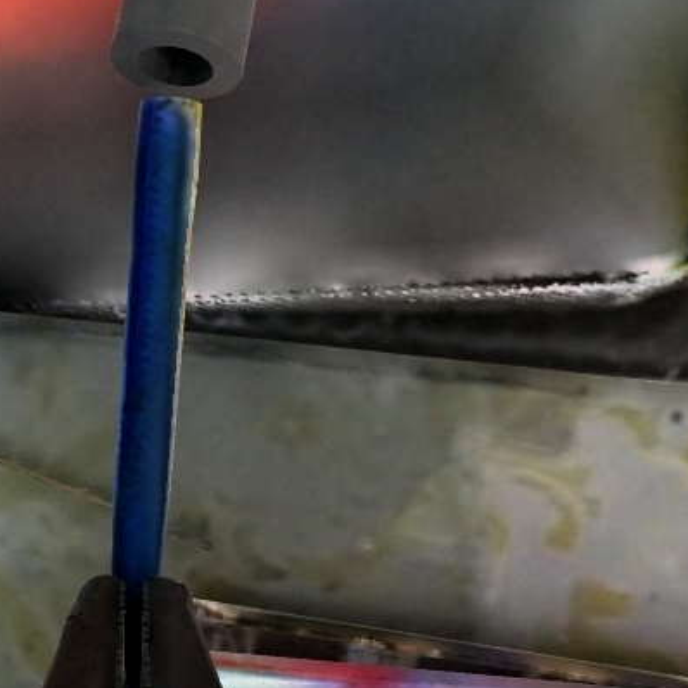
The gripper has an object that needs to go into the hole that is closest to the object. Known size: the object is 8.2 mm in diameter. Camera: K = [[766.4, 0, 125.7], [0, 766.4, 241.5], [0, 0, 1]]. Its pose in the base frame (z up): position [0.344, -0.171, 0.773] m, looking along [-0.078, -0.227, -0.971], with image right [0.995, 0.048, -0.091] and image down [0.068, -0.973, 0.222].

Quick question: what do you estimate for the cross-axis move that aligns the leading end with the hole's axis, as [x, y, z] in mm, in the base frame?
[-0.3, 1.0, 1.7]

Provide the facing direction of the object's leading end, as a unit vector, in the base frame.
[0.01, 0.96, -0.27]

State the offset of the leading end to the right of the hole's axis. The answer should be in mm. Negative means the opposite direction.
+0.5

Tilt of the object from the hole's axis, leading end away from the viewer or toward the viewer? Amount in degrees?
toward, 13°

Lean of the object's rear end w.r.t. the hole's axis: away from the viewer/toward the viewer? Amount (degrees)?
away, 13°

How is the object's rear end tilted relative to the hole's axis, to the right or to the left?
right

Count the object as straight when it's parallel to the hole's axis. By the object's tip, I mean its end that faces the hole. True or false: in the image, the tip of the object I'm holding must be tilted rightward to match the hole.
True

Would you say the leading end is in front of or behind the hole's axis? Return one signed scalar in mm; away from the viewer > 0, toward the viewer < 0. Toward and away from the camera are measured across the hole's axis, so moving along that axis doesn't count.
+2.0

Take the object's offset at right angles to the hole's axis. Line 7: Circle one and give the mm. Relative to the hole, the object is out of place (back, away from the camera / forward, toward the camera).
Back, away from the camera, 2.0 mm

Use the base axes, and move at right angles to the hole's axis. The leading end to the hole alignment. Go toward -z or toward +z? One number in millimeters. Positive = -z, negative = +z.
-1.7

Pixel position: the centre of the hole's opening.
(175, 67)

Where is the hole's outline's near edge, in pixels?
(179, 47)

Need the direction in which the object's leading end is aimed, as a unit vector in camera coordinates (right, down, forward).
[0.08, -1.00, 0.04]

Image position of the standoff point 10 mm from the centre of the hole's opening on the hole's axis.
(160, 138)

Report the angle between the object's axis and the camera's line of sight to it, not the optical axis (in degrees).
77°

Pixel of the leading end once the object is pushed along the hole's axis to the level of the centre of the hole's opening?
(177, 75)

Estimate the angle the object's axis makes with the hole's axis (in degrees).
15°
